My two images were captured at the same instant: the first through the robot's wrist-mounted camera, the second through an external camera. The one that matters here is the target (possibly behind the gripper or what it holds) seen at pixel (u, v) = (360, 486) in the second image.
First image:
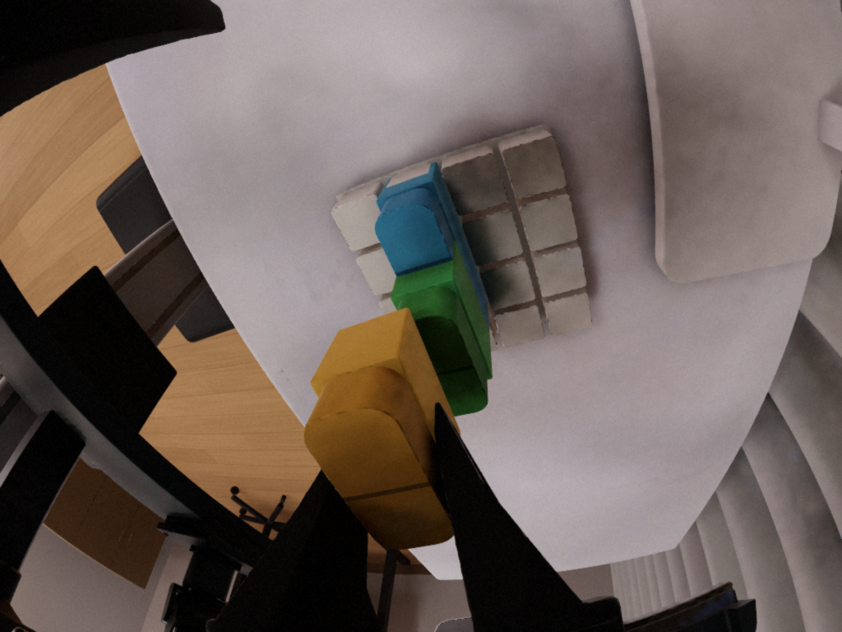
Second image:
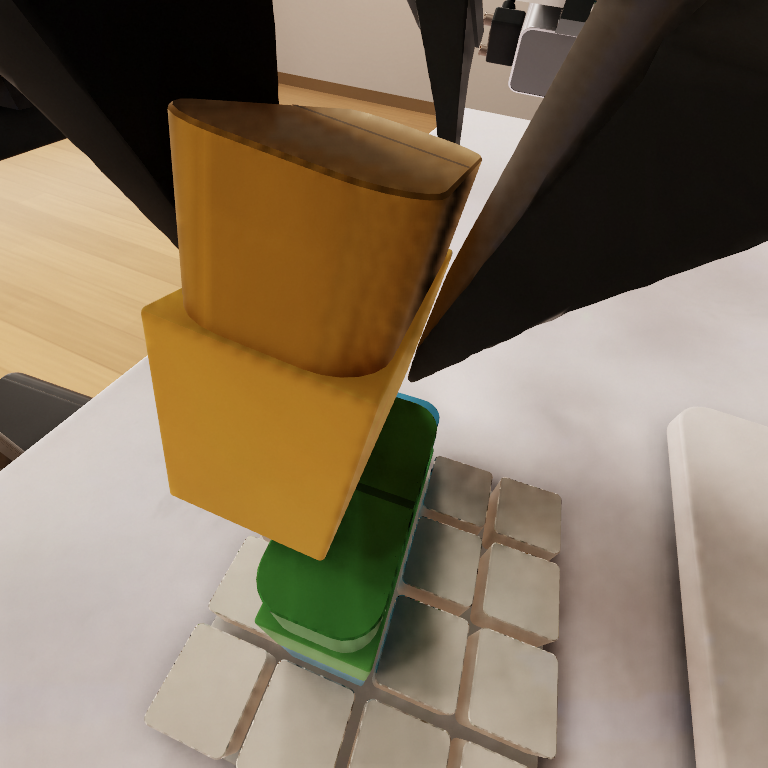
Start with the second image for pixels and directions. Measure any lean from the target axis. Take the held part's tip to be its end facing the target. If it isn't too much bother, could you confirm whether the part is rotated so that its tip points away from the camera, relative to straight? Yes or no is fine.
No
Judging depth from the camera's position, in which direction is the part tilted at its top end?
Away from the camera's position
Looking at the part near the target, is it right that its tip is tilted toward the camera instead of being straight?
Yes
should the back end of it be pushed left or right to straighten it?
left
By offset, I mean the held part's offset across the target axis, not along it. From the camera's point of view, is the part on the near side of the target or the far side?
The far side.
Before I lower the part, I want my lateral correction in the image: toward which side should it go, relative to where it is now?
The right.
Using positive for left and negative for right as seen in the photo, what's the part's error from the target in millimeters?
+9.1 mm
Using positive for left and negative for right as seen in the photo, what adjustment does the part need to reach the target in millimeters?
-9.1 mm
